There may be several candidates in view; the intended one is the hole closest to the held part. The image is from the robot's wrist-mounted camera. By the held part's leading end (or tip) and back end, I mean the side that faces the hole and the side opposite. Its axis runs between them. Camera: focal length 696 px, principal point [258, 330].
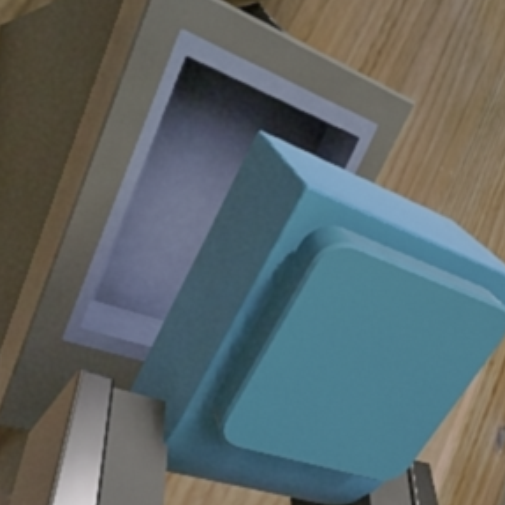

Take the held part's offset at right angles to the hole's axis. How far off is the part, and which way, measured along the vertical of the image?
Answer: 3 mm toward the bottom

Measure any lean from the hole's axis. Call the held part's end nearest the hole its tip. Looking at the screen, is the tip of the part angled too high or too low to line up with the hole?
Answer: Too high

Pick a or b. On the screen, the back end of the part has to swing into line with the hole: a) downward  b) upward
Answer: b

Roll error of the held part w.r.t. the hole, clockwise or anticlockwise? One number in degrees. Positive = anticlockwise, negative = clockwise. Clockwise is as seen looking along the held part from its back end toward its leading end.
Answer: -1.1

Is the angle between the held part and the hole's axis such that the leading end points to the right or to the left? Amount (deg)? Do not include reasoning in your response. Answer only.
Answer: Right, 2.0°
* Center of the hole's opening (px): [219, 233]
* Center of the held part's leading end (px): [277, 326]
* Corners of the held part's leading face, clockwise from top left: [258, 128], [452, 220], [292, 469], [110, 428]
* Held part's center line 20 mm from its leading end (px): [322, 413]
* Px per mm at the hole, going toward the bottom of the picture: 5.3
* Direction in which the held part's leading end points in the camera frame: [-0.24, -0.52, 0.82]
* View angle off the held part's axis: 35.5°
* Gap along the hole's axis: 31 mm
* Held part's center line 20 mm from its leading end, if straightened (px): [329, 402]
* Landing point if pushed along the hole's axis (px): [225, 249]
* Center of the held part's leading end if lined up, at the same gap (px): [271, 307]
